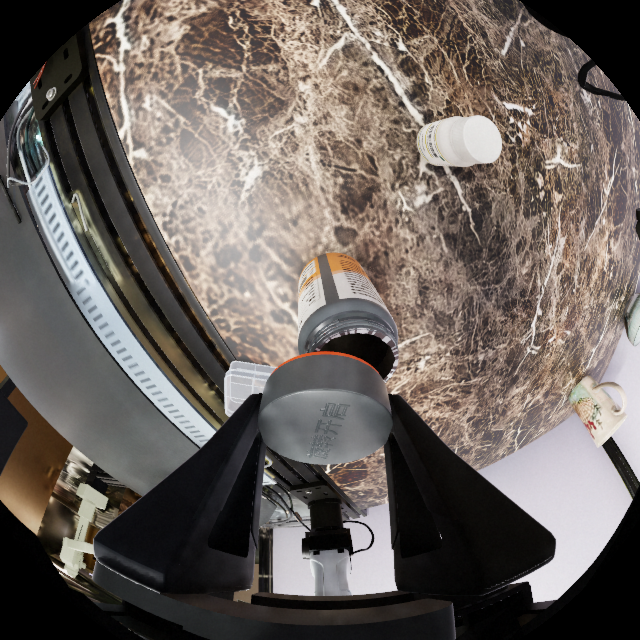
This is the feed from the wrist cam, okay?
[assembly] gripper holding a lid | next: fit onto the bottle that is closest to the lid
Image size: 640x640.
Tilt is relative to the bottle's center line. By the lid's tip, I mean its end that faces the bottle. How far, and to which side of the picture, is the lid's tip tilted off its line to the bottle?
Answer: 5° to the right
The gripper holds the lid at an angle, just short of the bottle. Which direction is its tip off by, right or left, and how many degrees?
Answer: Right, 5 degrees
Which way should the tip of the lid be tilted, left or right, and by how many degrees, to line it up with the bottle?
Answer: Left, 5 degrees
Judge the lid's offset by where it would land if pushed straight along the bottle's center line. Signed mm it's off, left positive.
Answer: 15 mm
